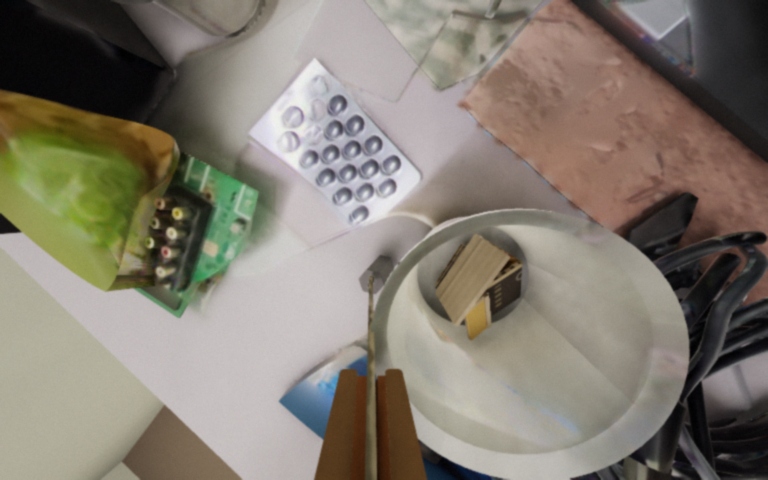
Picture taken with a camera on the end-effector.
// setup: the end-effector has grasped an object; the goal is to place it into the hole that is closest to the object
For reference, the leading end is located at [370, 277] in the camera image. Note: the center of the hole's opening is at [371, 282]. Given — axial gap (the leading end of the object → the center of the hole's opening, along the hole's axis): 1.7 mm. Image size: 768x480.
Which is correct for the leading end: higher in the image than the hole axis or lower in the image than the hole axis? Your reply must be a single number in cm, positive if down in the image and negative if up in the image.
-0.30

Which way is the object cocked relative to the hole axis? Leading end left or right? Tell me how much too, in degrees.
13° left

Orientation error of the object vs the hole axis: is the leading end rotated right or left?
Left

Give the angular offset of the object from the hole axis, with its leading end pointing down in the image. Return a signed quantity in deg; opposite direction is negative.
-5

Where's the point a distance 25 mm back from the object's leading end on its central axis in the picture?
[370, 299]

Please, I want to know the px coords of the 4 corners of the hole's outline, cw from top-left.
[369, 275], [374, 277], [372, 288], [367, 287]

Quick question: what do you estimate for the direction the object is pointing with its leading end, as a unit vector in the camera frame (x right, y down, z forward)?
[-0.05, -0.24, 0.97]

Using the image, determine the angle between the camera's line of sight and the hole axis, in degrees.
23

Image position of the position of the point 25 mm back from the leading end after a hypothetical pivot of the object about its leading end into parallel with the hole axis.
[357, 294]

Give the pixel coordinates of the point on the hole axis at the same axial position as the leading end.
[370, 283]

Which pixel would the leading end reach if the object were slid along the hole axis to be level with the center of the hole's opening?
[371, 276]
